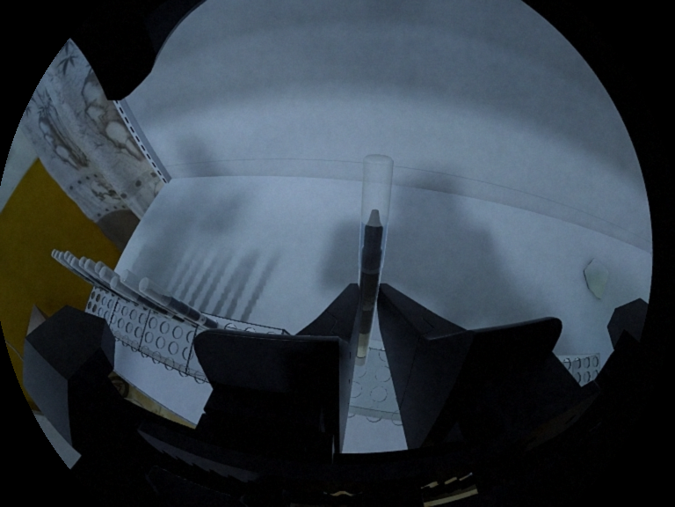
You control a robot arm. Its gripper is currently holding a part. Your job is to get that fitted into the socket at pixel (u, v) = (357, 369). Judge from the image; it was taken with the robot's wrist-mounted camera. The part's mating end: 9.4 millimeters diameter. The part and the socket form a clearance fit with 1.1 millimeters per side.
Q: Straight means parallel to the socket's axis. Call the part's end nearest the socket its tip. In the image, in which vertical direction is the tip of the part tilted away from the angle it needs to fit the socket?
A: Down

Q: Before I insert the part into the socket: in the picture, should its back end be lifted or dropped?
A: Dropped

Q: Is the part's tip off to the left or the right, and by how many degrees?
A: The left, 2.8°

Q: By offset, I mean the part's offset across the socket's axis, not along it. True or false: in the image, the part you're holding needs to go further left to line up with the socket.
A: True

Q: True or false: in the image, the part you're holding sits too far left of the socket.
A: False

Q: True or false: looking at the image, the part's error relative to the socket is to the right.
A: True

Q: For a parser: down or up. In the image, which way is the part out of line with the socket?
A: up

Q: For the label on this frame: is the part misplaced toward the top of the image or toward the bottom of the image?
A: Top

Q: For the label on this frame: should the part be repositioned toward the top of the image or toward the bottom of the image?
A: Bottom
